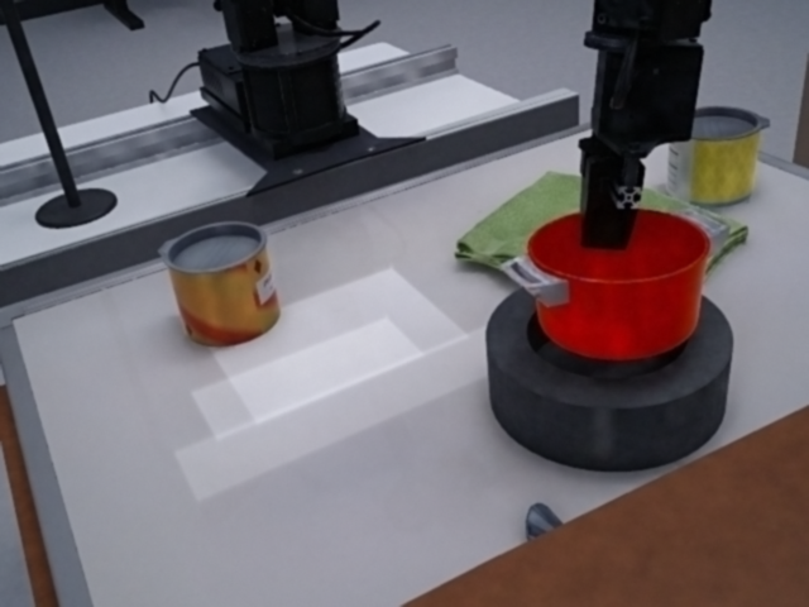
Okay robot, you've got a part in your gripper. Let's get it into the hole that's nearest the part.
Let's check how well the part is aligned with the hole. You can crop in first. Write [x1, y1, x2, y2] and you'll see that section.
[470, 240, 780, 550]
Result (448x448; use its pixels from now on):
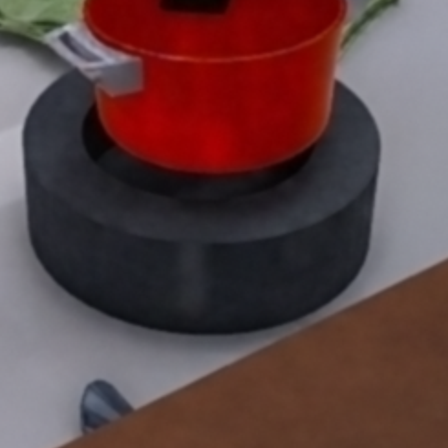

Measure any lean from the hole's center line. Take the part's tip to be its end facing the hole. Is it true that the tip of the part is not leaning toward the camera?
No

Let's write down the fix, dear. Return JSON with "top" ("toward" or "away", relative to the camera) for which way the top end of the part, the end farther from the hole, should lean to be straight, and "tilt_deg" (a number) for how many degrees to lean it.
{"top": "toward", "tilt_deg": 4}

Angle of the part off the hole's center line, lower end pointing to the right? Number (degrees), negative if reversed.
1

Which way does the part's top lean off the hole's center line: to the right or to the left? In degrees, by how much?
Left, 1 degree

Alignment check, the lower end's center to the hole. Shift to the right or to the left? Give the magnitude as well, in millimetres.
Left, 5 mm

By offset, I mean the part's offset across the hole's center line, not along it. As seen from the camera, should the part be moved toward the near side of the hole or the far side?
far
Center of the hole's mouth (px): (196, 129)
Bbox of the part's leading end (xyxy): [107, 70, 320, 176]
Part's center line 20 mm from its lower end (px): (211, 71)
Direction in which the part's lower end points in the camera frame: [0.11, 0.87, 0.48]
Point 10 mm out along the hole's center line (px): (196, 107)
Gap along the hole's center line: 11 mm
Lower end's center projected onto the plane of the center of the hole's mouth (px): (210, 144)
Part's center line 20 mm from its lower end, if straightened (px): (213, 73)
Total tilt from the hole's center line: 4 degrees
